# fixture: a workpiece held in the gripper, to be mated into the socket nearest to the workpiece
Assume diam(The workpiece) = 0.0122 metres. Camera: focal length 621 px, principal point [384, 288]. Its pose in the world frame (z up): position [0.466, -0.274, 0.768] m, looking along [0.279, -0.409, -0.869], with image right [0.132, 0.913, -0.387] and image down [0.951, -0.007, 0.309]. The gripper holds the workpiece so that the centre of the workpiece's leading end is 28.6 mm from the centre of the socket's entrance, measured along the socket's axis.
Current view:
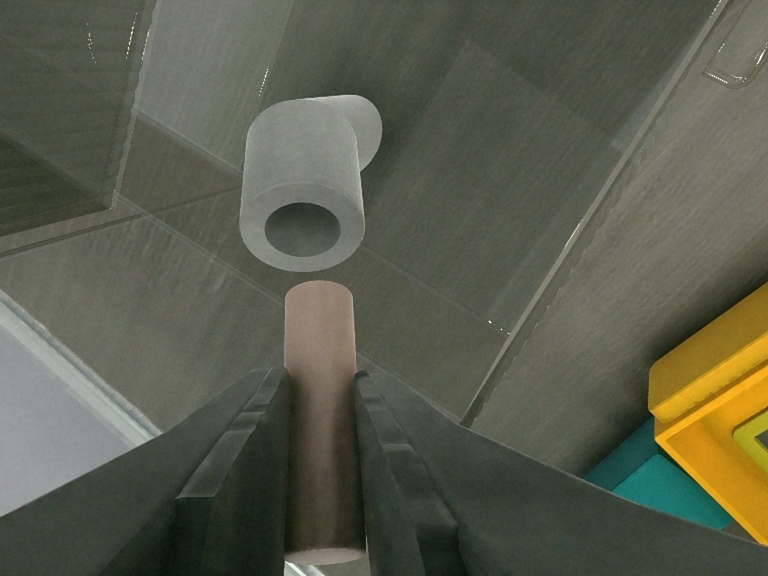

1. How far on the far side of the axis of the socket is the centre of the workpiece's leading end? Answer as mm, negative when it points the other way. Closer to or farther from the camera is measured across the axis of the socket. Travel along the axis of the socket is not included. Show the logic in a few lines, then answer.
Leading end at [319, 299], socket at [302, 230]
Gap along the axis ≈ 28.6 mm
Pushed straight in, it lands at [316, 195]
Its miss has a component of 35.4 px closer to the camera
Scale that way ≈ 3.4 px/mm
Offset = 35.4 / 3.4 = 10.4 mm
So: -10.4
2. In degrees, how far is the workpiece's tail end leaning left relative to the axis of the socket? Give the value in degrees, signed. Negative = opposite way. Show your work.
Leading end at [319, 299]
30 mm back along its center line: [322, 460]
If it were straight, that would be at [323, 452]
The difference has a component of 1.2 px left
At about 6.55 px/mm, that's 1.2 / 6.55 = 0.2 mm
Its tail end leans asin(0.2 / 30) = 0° that way
So: 0
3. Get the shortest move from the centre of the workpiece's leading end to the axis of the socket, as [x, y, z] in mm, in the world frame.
[8.1, -6.6, -3.0]
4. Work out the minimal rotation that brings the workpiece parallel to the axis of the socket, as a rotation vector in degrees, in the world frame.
[-1, -5, 3]
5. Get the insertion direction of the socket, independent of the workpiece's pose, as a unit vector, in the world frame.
[-0.55, -0.34, -0.76]
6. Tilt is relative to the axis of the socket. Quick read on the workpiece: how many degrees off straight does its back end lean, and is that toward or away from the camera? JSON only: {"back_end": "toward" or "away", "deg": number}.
{"back_end": "away", "deg": 6}
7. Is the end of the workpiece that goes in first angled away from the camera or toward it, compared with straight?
toward
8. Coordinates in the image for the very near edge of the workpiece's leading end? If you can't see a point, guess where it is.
[319, 280]
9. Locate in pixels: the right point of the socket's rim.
[340, 230]
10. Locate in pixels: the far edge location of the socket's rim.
[303, 257]
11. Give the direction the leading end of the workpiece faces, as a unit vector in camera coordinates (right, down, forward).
[-0.07, -0.83, 0.56]
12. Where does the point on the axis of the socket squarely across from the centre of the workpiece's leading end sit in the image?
[303, 333]
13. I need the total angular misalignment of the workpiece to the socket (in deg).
6 deg
